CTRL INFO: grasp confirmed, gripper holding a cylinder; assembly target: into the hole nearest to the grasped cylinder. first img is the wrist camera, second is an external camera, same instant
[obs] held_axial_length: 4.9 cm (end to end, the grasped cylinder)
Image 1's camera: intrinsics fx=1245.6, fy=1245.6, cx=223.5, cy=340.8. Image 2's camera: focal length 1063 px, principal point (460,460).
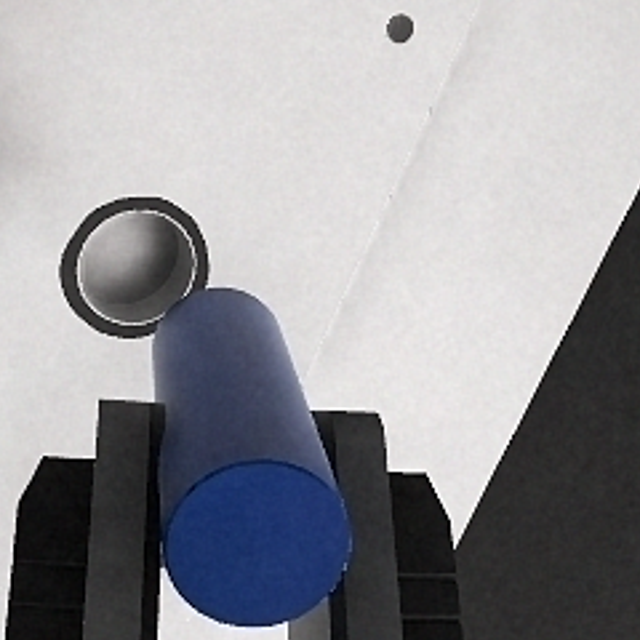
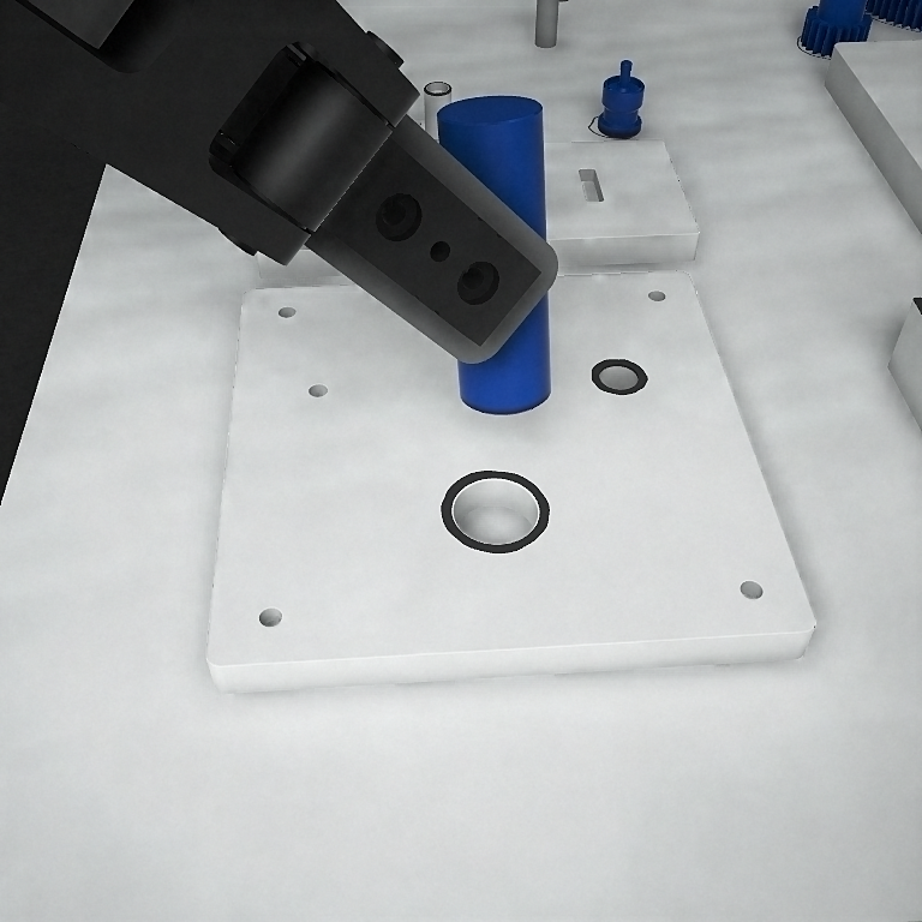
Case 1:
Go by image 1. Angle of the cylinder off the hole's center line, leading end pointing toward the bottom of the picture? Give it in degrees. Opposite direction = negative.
3
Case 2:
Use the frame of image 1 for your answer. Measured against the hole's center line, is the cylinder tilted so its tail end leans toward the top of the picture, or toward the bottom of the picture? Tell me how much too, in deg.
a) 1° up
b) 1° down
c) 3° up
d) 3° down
c
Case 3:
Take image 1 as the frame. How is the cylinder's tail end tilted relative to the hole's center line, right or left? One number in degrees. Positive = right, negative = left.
-14
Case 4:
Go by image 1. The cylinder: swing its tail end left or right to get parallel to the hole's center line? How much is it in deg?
14° right
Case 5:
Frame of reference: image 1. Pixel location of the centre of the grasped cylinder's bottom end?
(217,349)
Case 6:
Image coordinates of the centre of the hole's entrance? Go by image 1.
(137,268)
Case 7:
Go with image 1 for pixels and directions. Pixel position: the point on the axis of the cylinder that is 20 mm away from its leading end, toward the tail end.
(230,413)
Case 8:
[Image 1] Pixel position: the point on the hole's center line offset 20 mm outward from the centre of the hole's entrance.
(174,315)
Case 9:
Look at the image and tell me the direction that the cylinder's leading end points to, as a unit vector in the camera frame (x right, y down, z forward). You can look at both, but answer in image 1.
[-0.07, -0.33, 0.94]
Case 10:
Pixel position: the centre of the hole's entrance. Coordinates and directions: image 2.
(495,510)
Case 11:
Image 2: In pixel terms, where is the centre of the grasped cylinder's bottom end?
(505,393)
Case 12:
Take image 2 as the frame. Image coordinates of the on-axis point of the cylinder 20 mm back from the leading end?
(499,287)
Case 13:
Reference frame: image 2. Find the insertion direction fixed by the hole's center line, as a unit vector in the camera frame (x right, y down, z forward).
[0.00, 0.70, 0.72]
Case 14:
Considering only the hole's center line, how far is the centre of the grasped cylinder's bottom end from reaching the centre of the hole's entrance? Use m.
0.0326 m
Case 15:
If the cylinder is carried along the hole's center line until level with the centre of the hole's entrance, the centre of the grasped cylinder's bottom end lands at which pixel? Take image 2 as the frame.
(500,516)
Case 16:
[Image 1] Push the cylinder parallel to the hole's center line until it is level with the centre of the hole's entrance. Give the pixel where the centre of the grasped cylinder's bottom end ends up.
(149,266)
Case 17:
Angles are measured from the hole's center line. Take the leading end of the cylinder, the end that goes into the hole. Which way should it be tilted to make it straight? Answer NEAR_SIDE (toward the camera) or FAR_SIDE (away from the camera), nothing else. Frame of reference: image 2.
FAR_SIDE
